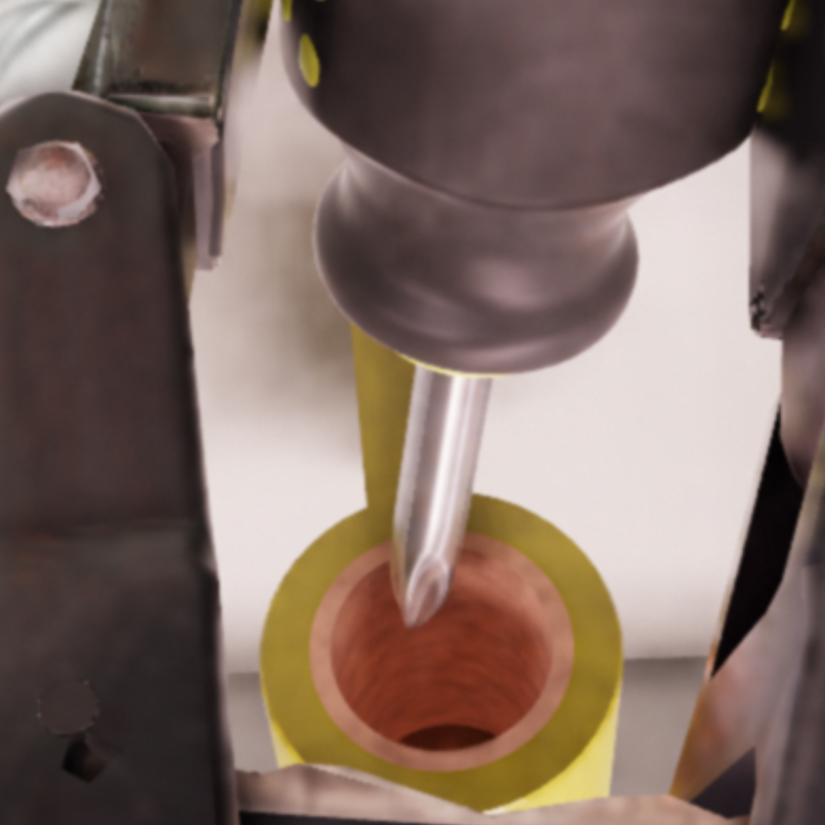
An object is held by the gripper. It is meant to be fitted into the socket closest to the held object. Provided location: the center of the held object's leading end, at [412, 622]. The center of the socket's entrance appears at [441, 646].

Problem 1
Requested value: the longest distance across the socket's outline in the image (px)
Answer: 223 px
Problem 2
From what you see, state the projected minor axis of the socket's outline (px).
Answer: 202 px
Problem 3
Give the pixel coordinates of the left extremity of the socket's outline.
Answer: [329, 654]
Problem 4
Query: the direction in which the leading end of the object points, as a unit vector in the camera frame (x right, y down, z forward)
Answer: [-0.15, 0.72, 0.67]
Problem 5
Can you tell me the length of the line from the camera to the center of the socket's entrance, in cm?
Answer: 19.0 cm
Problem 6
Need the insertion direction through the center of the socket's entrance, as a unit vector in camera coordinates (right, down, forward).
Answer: [-0.02, 0.56, 0.83]
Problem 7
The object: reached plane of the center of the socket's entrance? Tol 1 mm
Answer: yes
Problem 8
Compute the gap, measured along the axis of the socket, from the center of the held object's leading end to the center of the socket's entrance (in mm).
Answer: 0 mm
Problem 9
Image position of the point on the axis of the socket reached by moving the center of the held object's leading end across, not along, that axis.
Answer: [441, 643]
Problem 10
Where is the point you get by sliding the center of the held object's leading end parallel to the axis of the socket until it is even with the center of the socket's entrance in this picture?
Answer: [412, 625]
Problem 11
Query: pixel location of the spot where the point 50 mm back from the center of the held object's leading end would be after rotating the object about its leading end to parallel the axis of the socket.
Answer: [388, 297]
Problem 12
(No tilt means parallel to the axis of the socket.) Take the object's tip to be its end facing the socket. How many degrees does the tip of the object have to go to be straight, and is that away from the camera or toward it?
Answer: 12°, away from the camera
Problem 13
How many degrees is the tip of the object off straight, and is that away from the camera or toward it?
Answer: 12°, toward the camera
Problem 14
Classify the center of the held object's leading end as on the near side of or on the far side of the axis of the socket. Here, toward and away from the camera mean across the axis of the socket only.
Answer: far side
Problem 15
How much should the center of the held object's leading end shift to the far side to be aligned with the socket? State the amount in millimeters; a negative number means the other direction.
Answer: -2
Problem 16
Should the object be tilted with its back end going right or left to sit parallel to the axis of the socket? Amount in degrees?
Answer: left, 9°
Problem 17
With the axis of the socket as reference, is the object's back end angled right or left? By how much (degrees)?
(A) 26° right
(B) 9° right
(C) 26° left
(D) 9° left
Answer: B
